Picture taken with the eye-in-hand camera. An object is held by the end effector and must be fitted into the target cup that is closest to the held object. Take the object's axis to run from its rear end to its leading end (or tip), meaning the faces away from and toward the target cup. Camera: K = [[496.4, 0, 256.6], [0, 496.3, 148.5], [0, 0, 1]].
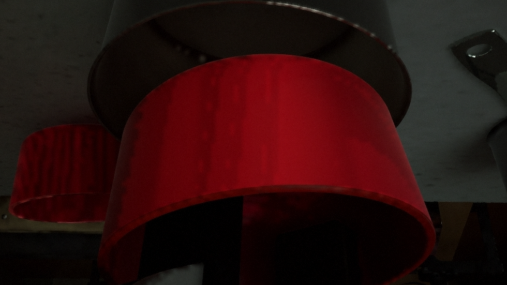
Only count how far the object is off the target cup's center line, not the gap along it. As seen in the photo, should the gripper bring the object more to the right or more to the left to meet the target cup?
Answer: It should bring it more to the left.
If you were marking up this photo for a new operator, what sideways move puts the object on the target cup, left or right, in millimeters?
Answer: Left, 1 mm
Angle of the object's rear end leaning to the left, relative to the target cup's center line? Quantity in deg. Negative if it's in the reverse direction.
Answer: -4
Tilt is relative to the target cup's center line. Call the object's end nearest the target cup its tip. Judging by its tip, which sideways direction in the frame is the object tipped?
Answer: Left
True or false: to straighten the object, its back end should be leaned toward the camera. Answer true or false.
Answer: false
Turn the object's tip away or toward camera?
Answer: toward
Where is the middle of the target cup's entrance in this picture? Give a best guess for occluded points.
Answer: [253, 114]
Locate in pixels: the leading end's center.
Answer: [256, 138]
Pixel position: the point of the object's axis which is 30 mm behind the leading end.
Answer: [265, 243]
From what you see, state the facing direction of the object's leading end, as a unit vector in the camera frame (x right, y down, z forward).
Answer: [-0.07, -0.83, 0.56]
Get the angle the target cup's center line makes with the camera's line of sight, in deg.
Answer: 60 degrees
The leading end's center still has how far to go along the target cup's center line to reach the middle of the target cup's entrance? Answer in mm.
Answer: 8 mm
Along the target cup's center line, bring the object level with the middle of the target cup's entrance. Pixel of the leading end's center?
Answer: [256, 113]
